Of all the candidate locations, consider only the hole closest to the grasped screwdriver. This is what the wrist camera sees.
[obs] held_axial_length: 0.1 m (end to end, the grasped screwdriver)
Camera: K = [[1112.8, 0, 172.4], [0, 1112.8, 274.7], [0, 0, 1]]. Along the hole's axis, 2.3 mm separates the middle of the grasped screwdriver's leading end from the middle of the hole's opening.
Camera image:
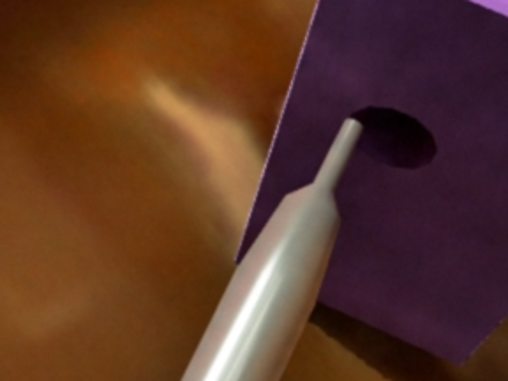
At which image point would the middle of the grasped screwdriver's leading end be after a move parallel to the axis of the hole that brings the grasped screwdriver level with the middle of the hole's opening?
[364, 103]

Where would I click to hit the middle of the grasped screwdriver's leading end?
[354, 124]

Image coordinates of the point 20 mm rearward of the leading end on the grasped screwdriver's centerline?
[246, 349]

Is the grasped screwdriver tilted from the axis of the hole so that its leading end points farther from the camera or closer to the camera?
Closer

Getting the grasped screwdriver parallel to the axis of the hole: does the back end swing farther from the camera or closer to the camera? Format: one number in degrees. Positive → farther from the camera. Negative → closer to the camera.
-10

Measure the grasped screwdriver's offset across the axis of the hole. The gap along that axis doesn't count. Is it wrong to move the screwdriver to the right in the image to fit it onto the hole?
No

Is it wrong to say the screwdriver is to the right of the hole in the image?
Yes

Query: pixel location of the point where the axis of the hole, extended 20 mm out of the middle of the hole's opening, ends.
[298, 343]

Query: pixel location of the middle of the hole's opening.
[391, 138]

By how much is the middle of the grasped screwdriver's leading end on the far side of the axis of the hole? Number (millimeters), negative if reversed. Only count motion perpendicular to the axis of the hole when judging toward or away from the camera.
-2.9

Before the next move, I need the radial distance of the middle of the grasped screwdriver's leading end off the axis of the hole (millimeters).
4.3 mm
